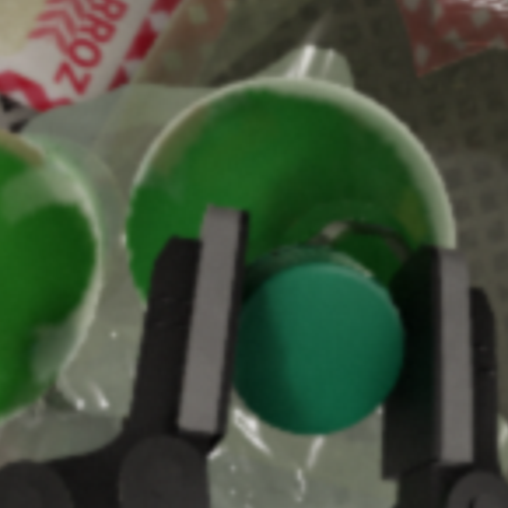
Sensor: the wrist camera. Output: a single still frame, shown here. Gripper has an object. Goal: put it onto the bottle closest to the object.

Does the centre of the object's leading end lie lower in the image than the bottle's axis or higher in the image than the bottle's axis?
Lower
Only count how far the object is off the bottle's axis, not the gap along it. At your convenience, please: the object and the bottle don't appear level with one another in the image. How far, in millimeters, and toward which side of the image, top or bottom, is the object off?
Toward the bottom, 5.9 mm
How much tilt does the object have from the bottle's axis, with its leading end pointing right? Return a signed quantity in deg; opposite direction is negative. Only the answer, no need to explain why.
1
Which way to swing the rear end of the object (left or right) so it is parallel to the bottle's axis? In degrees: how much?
Right, 1°
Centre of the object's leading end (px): (302, 327)
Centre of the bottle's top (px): (366, 290)
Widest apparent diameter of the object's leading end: 169 px
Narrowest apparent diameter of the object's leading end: 161 px
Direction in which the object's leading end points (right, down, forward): [-0.07, -0.26, 0.96]
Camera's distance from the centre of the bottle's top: 14.4 cm
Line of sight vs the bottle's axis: 19°
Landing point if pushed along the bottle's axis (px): (297, 322)
